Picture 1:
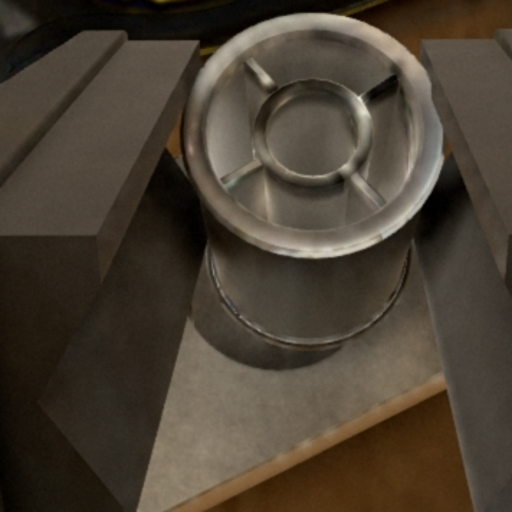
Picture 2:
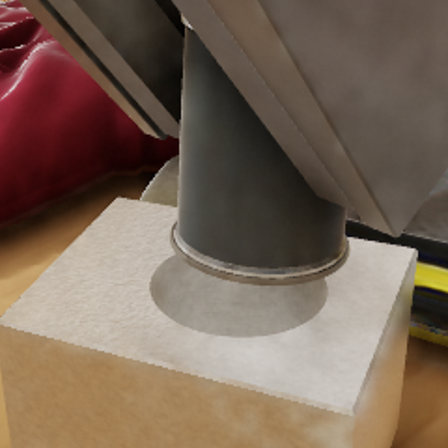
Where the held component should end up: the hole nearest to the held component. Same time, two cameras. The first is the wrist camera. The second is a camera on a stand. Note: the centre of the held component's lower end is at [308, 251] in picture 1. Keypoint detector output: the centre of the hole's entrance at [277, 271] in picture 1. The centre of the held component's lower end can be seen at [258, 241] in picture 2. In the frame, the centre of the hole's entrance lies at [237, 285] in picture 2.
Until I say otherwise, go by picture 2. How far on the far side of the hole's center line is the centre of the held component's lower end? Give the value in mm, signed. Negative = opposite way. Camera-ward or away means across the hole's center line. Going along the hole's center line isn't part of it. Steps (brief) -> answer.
Picture 2: lower end at [258, 241], hole at [237, 285]
Picture 1: lower end at [308, 251], hole at [277, 271]
Let g be the gap along the axis, d the offset away from picture 2's camera, and s the offset to the right in picture 2
s ≈ 2.9 mm
In picture 2 it looks 6.3 mm out along the axis: 0.84 g + 0.55 d - 0.01 s = 6.3
In picture 1 it looks 3.9 mm across the axis (right is positive): -0.66 d + 0.75 s = 3.9
Solving: g = 9.2 mm, d = -2.6 mm
Answer: -2.6
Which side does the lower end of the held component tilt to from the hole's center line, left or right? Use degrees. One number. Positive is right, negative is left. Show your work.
Lower end at [258, 241]
10 mm back along its center line: [263, 177]
If it were straight, that would be at [259, 179]
The difference has a component of 3.8 px right
At about 7.43 px/mm, that's 3.8 / 7.43 = 0.5 mm
Its upper end leans asin(0.5 / 10) = 3° that way, so its lower end points left
Answer: -3
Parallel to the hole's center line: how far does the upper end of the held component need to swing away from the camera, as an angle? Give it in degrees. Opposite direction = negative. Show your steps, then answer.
If it were straight, the held component would be seen about 60° from end-on
It's seen about 63° from end-on
Its upper end leans 63 - 60 = 3° farther from the camera, so its lower end points closer to the camera
Answer: -3
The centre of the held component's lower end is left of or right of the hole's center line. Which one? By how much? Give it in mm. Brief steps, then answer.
Lower end at [258, 241], hole at [237, 285]
Gap along the axis ≈ 9.2 mm
Pushed straight in, it lands at [256, 295]
Its miss has a component of 19.9 px right
Scale that way ≈ 6.87 px/mm
Offset = 19.9 / 6.87 = 2.9 mm
Answer: Right, 2.9 mm
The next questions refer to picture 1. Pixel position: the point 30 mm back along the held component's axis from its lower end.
[312, 144]
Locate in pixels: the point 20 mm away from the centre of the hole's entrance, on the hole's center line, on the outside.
[275, 227]
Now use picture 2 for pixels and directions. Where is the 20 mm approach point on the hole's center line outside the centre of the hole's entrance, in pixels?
[238, 165]
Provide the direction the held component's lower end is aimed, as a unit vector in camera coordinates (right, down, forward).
[0.02, 0.91, 0.42]
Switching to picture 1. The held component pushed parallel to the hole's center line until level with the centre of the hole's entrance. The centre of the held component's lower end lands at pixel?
[307, 269]
